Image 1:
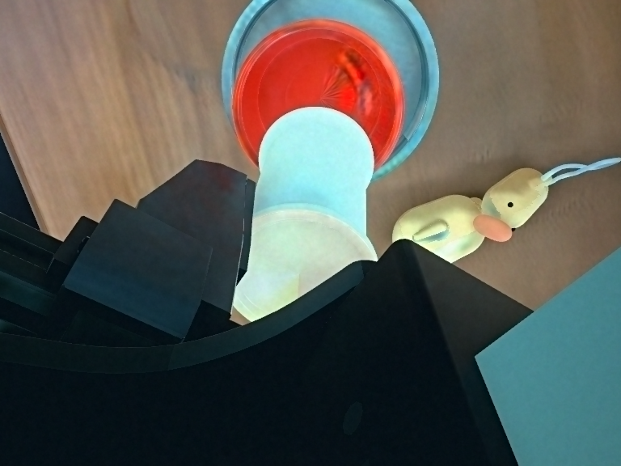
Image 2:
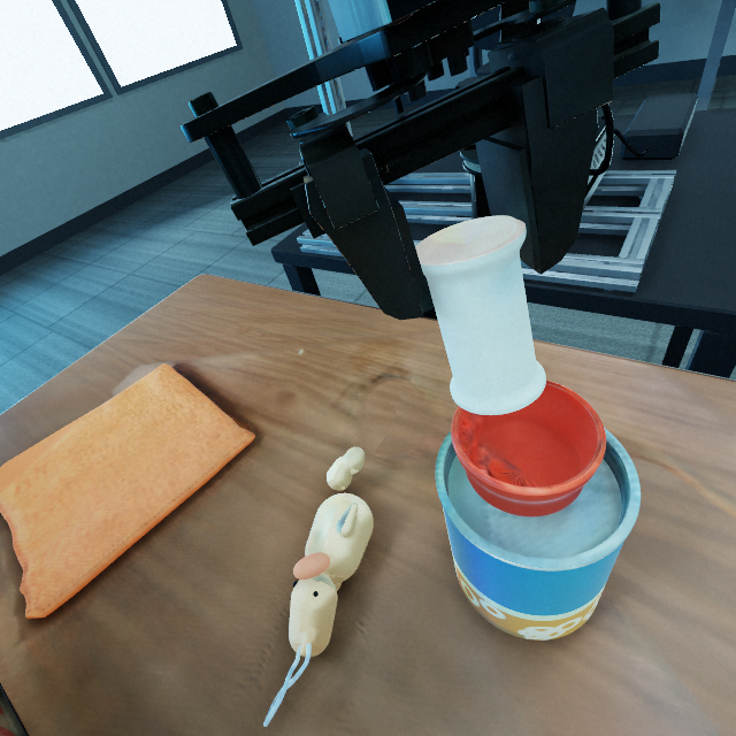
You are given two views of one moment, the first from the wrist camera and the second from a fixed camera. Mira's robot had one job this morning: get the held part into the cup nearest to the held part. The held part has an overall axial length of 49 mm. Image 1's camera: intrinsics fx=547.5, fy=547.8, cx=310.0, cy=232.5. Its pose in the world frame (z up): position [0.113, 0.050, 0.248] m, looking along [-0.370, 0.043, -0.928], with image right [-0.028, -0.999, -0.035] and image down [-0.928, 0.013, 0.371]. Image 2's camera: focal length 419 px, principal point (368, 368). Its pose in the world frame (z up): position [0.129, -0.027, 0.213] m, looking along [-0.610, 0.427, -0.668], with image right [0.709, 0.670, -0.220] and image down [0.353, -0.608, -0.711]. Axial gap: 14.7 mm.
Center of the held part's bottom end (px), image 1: (316, 160)
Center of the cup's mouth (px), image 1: (317, 112)
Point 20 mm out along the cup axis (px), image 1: (316, 126)
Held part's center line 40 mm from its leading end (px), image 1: (302, 250)
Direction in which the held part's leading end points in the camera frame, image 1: [0.07, -0.55, 0.83]
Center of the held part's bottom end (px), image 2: (496, 384)
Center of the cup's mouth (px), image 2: (524, 427)
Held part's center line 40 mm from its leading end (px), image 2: (472, 270)
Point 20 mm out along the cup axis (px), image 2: (526, 385)
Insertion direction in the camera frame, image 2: [0.22, 0.71, 0.67]
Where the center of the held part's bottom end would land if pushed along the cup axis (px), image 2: (497, 414)
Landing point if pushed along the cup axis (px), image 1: (317, 147)
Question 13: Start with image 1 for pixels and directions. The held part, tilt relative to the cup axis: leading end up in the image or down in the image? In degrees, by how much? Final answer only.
Up, 11.4°
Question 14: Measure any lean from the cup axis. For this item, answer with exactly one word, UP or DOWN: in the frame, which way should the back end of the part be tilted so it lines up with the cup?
UP
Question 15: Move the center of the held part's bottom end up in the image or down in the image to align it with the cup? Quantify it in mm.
Up, 9.9 mm
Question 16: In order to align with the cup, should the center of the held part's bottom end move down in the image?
No
